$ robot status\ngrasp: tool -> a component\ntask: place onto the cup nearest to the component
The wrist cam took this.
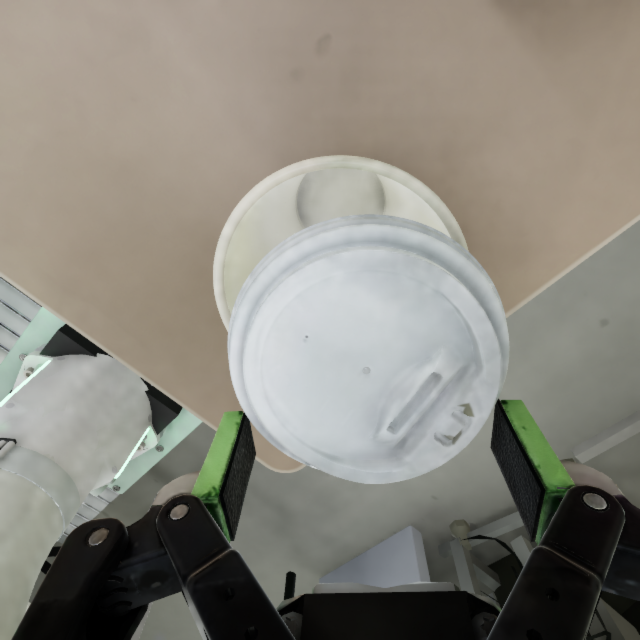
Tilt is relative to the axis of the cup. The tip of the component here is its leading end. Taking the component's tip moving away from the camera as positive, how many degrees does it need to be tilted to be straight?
-5°

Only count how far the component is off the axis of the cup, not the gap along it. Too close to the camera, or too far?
Too far.

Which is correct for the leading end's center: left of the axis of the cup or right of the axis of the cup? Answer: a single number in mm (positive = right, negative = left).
+6.8

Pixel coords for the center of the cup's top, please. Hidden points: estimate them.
(340, 294)

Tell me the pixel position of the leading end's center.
(364, 355)

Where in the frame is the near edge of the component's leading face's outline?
(357, 214)

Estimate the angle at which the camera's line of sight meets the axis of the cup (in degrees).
23 deg

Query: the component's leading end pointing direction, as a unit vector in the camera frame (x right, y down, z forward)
[0.05, -0.36, 0.93]

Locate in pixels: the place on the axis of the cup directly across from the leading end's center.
(340, 309)

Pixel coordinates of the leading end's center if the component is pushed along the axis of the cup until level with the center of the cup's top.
(362, 337)

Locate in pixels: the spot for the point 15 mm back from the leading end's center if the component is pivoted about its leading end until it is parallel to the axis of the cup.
(367, 381)
